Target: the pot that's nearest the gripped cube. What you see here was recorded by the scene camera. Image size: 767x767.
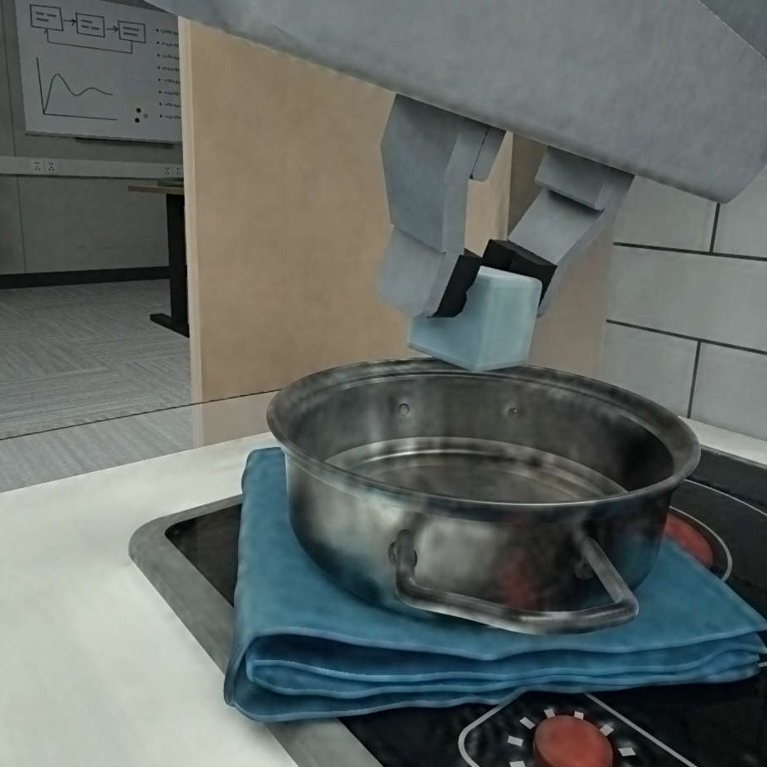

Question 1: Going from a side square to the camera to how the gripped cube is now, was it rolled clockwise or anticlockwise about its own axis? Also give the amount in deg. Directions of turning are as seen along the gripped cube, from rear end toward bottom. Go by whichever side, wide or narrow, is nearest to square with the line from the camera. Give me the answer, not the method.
Clockwise, 35°
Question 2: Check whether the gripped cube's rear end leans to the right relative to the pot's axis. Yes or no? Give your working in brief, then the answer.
Bottom at (465, 357)
20 mm back along its center line: (479, 283)
If it were straight, that would be at (470, 282)
The difference has a component of 9.4 px to the right
At about 3.87 px/mm, that's 9.4 / 3.87 = 2.4 mm
Its rear end leans asin(2.4 / 20) = 7° that way, so its bottom points to the left
So: Yes
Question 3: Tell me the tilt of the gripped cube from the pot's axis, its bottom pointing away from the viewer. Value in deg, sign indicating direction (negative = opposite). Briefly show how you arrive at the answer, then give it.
If it were straight, the gripped cube would be seen about 76° from end-on
It's seen about 77° from end-on
Its rear end leans 77 - 76 = 1° away from the viewer, so its bottom points toward the viewer
So: -1
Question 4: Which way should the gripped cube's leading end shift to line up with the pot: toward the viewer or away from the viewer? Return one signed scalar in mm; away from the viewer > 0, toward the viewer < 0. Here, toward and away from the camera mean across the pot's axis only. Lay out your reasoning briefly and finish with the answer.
Bottom at (465, 357), pot at (476, 411)
Gap along the axis ≈ 8.9 mm
Pushed straight in, it lands at (463, 389)
Its miss has a component of 21.3 px away from the viewer
Scale that way ≈ 1.18 px/mm
Offset = 21.3 / 1.18 = 18.1 mm
So: -18.1
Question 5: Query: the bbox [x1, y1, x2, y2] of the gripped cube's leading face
[402, 342, 527, 374]
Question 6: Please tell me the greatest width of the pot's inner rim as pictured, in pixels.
418 px
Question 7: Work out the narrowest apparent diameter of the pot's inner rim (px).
137 px
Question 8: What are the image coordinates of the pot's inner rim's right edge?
(683, 426)
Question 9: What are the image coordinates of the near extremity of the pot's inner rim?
(473, 500)
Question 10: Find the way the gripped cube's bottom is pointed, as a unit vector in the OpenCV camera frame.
[-0.16, 0.96, 0.22]
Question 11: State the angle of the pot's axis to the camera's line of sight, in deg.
71°
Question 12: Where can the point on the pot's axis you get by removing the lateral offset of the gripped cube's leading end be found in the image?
(478, 376)
